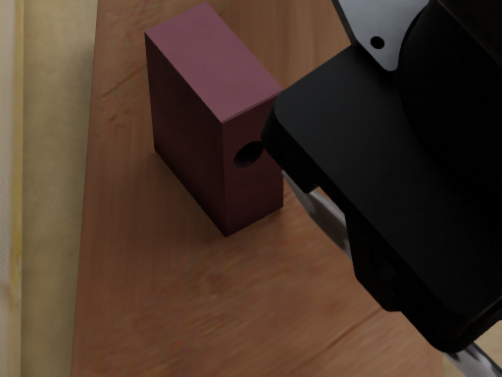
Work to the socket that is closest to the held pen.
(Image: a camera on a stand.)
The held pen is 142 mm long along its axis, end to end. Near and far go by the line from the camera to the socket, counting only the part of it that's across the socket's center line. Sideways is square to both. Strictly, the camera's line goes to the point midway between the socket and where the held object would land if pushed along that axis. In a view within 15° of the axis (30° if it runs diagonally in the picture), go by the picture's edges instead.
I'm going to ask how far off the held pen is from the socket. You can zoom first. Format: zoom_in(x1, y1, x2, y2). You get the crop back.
zoom_in(170, 40, 380, 250)
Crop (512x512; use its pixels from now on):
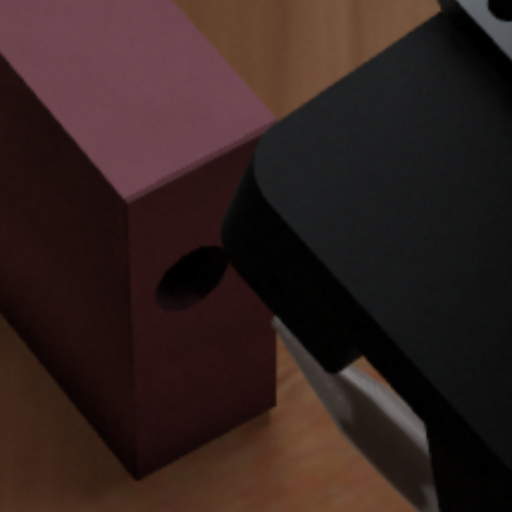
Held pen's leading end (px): [273, 319]
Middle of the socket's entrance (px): [191, 278]
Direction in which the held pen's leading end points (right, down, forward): [-0.67, -0.68, 0.30]
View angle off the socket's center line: 58 deg
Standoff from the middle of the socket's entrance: 15 mm
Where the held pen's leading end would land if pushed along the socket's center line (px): [202, 235]
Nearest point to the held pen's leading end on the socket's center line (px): [262, 362]
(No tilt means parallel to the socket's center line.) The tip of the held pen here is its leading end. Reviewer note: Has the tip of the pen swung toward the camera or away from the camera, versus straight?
The tip has swung 13° toward the camera.
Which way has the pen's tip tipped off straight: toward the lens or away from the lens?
Toward the lens, by 13°.
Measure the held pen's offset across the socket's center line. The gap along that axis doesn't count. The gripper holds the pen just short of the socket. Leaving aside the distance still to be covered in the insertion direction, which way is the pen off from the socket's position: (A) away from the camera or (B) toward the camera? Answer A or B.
B
